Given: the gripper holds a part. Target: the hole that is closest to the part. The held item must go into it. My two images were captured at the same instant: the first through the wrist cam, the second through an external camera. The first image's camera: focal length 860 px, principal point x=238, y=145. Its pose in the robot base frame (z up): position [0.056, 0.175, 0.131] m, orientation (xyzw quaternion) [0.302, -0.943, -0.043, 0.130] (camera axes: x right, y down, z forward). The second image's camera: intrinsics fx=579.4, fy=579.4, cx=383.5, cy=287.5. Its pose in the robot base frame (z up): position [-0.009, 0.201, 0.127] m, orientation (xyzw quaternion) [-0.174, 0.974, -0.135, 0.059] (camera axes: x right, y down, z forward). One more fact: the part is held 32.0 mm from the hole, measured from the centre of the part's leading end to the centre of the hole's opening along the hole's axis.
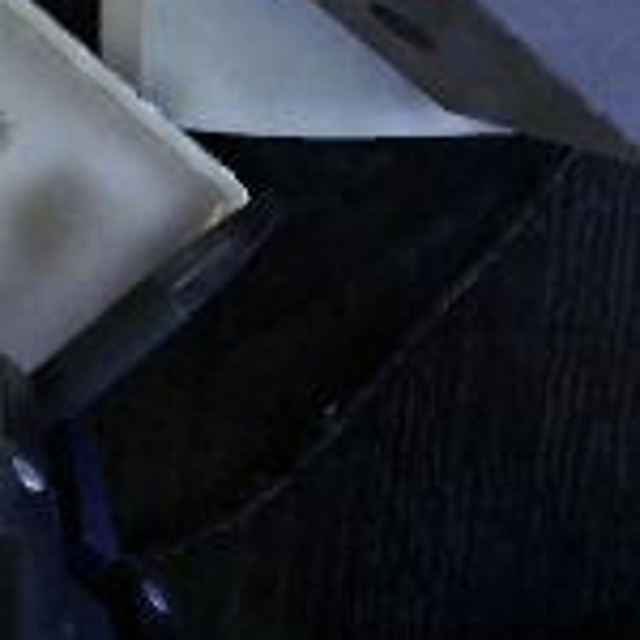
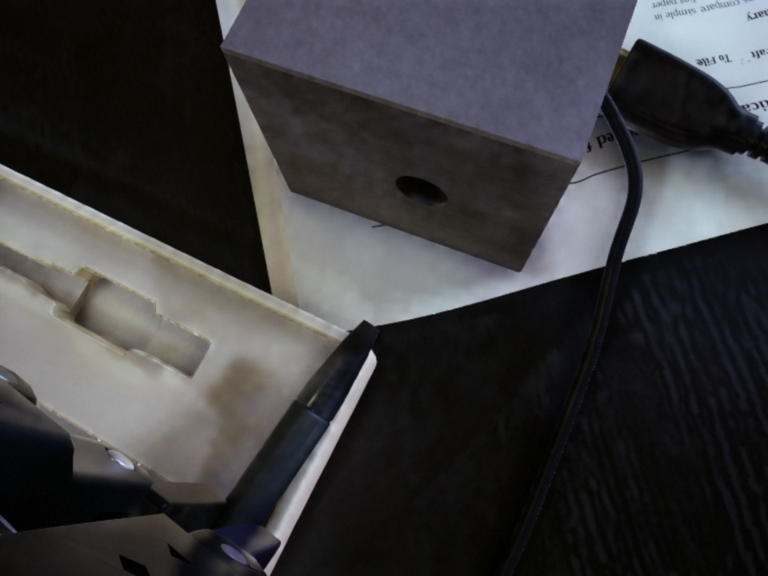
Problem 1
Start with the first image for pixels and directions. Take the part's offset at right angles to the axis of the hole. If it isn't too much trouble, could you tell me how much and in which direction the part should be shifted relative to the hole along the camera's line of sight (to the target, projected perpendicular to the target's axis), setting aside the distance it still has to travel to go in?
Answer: 1.7 mm toward the camera

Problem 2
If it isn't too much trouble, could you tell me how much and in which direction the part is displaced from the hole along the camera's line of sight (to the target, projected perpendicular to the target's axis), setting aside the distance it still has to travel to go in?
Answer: 1.7 mm away from the camera

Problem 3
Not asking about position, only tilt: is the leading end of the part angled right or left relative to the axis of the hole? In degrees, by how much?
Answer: 13.0 deg right

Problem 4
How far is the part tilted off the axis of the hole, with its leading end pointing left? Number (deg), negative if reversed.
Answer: -13.0
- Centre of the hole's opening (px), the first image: x=404, y=29
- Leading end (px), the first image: x=279, y=200
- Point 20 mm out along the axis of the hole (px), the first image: x=324, y=135
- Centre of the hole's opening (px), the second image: x=421, y=191
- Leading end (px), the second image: x=371, y=324
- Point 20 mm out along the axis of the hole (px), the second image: x=388, y=271
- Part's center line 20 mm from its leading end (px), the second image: x=317, y=404
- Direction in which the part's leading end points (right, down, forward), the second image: [0.56, -0.82, 0.13]
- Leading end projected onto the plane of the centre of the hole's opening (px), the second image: x=425, y=195
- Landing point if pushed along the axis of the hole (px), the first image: x=404, y=32

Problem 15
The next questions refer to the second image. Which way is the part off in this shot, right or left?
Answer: It's off to the right.

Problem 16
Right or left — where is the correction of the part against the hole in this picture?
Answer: Left
